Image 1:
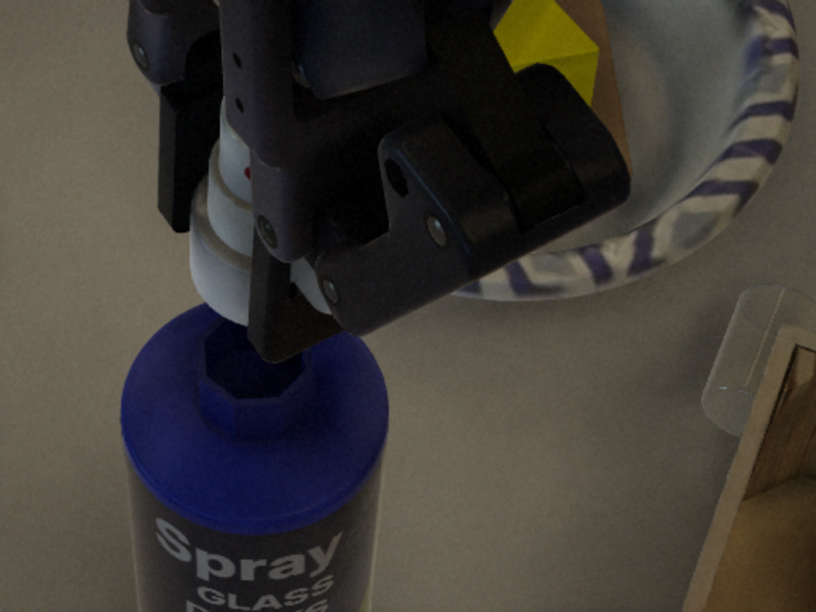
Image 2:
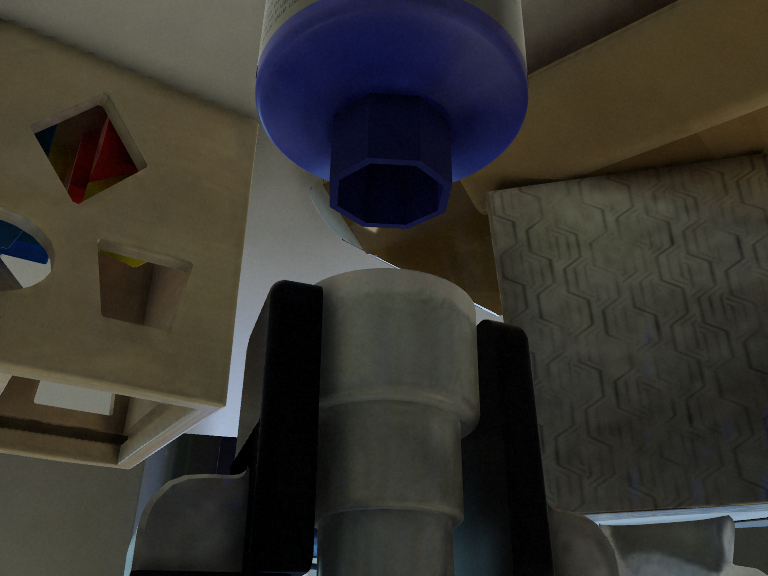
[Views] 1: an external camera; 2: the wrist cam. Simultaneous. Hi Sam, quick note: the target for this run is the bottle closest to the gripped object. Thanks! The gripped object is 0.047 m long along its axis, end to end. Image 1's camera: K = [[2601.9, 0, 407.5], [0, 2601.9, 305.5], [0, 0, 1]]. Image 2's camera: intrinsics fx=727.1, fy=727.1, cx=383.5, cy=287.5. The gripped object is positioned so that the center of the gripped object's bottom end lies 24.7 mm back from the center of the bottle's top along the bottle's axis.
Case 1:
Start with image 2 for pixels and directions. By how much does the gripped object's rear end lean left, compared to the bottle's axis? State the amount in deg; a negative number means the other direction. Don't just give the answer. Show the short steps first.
Leading end at (384, 312)
30 mm back along its center line: (383, 514)
If it were straight, that would be at (380, 516)
The difference has a component of 2.7 px right
At about 7.51 px/mm, that's 2.7 / 7.51 = 0.4 mm
Its rear end leans asin(0.4 / 30) = 1° that way, so its leading end points left
Final answer: -1

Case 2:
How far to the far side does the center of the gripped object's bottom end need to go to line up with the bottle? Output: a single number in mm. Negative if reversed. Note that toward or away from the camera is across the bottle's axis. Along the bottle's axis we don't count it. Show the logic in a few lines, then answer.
Image 2: leading end at (384, 312), bottle at (389, 196)
Image 1: leading end at (268, 264), bottle at (254, 354)
Let g be the gap along the axis, d the offset away from image 2's camera, and s the offset to the right in image 2
s ≈ -0.3 mm
In image 2 it looks 17.6 mm out along the axis: 0.83 g + 0.56 d = 17.6
In image 1 it looks 15.7 mm out along the axis: 0.49 g - 0.67 d - 0.56 s = 15.7
Solving: g = 24.7 mm, d = -5.1 mm
Final answer: +5.1

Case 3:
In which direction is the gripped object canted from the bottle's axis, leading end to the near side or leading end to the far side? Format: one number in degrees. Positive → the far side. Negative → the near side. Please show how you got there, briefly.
If it were straight, the gripped object would be seen about 65° from end-on
It's seen about 63° from end-on
Its rear end leans 65 - 63 = 2° to the near side, so its leading end points to the far side
Final answer: +2
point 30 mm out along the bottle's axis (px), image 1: (251, 268)
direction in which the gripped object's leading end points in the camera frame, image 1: [-0.07, 0.53, 0.84]
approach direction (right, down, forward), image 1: [-0.03, 0.51, 0.86]
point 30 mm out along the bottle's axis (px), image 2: (386, 357)
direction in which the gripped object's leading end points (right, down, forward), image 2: [0.01, -0.87, 0.49]
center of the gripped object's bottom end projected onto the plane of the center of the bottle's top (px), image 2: (387, 179)
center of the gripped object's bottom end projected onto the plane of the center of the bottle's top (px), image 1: (270, 334)
